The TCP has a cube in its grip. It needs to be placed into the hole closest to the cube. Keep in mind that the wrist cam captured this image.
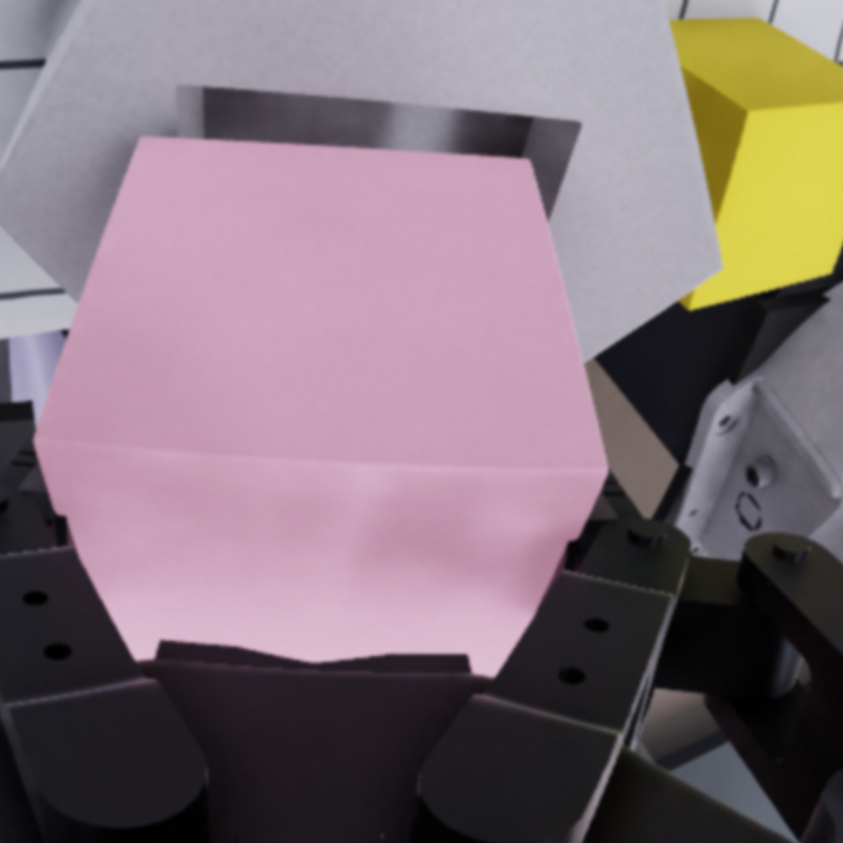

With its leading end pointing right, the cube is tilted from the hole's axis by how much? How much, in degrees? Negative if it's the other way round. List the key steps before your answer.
Leading end at (326,294)
50 mm back along its center line: (316,501)
If it were straight, that would be at (312,525)
The difference has a component of 3.5 px right
At about 6.14 px/mm, that's 3.5 / 6.14 = 0.6 mm
Its back end leans asin(0.6 / 50) = 1° that way, so its leading end points left
Answer: -1
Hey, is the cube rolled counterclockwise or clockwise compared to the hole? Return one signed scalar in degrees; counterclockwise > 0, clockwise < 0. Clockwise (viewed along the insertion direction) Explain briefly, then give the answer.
Across its leading end, its midline runs from (152,283) to (499,303)
Matched to the hole, that would run from (152,279) to (498,307)
So it's rolled about 2° counterclockwise
Answer: +2
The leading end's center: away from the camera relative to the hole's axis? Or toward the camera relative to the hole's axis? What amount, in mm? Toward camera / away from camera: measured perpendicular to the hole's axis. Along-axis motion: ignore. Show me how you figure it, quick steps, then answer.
Leading end at (326,294), hole at (361,242)
Gap along the axis ≈ 10.0 mm
Pushed straight in, it lands at (328,257)
Its miss has a component of 16.2 px away from the camera
Scale that way ≈ 3.27 px/mm
Offset = 16.2 / 3.27 = 5.0 mm
Answer: Away, 5.0 mm
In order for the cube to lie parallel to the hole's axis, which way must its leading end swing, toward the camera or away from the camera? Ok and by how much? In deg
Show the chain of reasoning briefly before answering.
If it were straight, the cube would be seen about 51° from end-on
It's seen about 42° from end-on
Its back end leans 51 - 42 = 9° toward the camera, so its leading end points away from the camera
Answer: Toward, 9 degrees
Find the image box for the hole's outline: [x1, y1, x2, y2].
[175, 84, 583, 357]
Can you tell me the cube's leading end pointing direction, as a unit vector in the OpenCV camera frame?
[0.02, -0.60, 0.80]
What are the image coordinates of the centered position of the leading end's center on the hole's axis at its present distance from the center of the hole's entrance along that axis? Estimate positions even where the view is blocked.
(360,280)
